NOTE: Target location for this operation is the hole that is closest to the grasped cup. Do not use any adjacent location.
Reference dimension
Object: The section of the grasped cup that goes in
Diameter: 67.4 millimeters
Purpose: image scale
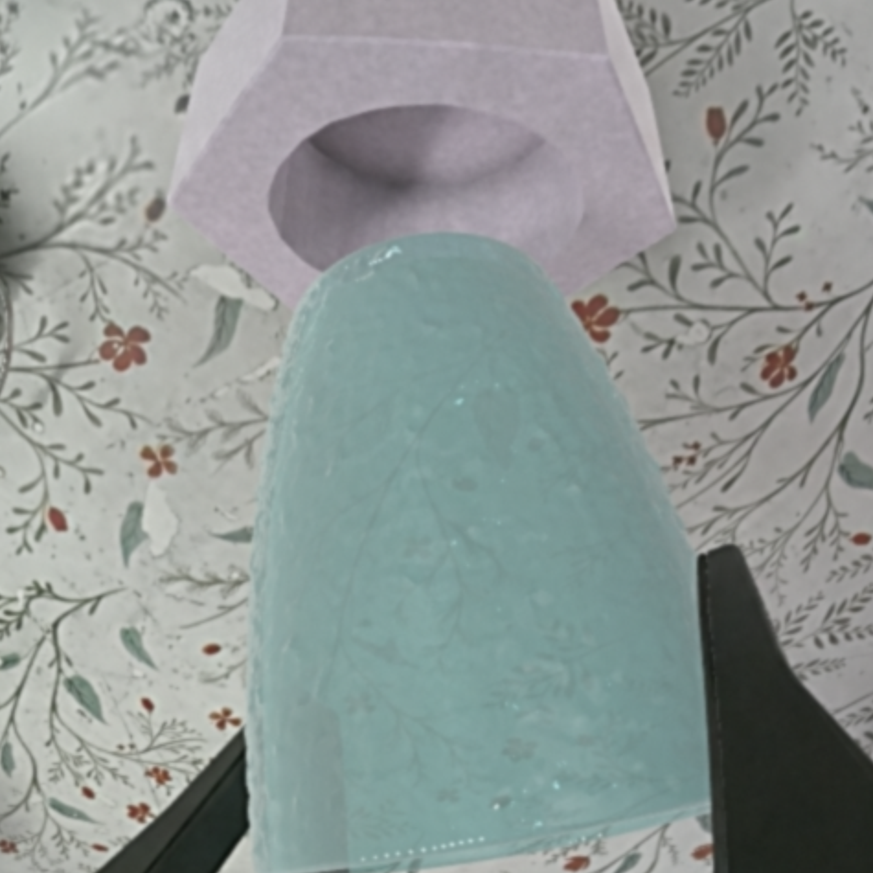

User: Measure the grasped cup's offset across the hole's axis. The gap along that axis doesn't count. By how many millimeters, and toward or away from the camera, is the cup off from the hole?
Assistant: 6.4 mm toward the camera.
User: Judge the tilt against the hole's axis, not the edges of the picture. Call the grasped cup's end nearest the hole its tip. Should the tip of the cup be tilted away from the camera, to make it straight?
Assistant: No
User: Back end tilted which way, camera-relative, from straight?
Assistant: Toward the camera.
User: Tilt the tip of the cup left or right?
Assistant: Right
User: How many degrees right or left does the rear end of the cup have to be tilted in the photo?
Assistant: 8° left.
